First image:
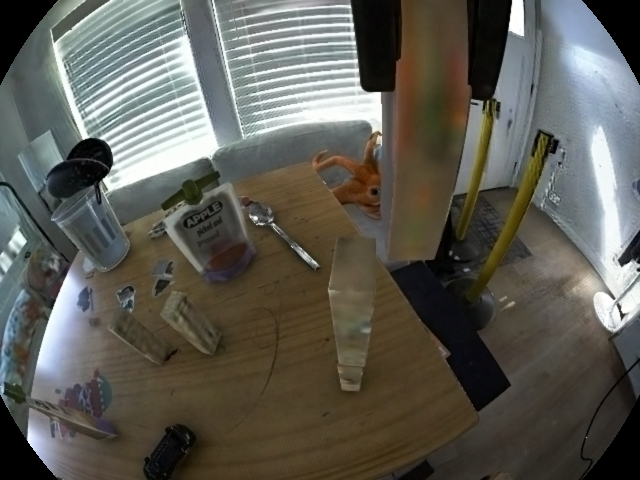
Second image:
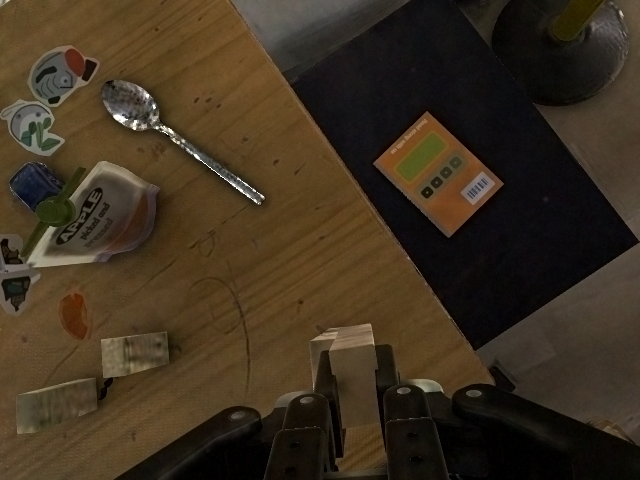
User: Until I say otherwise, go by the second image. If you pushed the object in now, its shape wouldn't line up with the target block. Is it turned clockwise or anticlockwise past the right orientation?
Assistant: It's turned anticlockwise past it.
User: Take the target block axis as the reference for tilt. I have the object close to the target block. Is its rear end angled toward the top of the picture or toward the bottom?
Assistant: Bottom
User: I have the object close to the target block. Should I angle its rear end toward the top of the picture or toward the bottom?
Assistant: Top
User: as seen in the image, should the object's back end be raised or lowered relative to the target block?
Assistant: it should be raised.
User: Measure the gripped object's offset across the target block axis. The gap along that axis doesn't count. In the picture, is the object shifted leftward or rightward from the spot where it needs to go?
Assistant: It's shifted rightward.
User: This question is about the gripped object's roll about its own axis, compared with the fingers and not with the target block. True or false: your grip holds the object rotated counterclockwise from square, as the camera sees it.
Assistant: True
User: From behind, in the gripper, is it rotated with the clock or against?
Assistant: against
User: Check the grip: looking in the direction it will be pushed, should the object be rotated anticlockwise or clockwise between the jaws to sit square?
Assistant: It should be rotated clockwise between the jaws.
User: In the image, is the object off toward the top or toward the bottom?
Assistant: Top
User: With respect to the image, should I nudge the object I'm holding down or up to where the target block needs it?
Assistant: down
